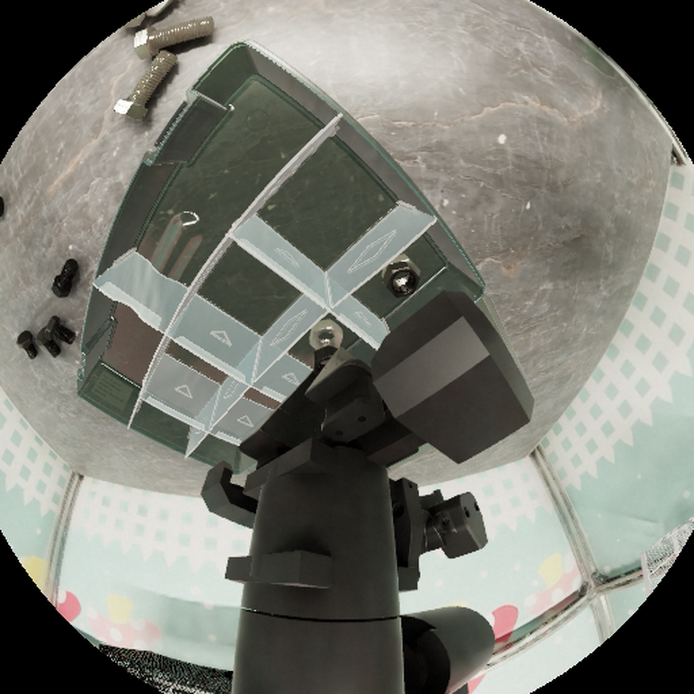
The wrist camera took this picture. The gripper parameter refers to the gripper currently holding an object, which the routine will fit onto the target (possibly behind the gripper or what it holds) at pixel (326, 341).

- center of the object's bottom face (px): [327, 356]
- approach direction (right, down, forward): [-0.12, -0.62, 0.77]
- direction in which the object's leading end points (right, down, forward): [-0.14, -0.66, 0.74]
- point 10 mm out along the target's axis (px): [327, 349]
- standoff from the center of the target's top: 16 mm
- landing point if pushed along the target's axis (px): [326, 343]

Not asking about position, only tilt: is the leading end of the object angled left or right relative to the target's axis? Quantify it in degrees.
left, 1°

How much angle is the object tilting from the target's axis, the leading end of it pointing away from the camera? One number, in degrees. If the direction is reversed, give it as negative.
-3
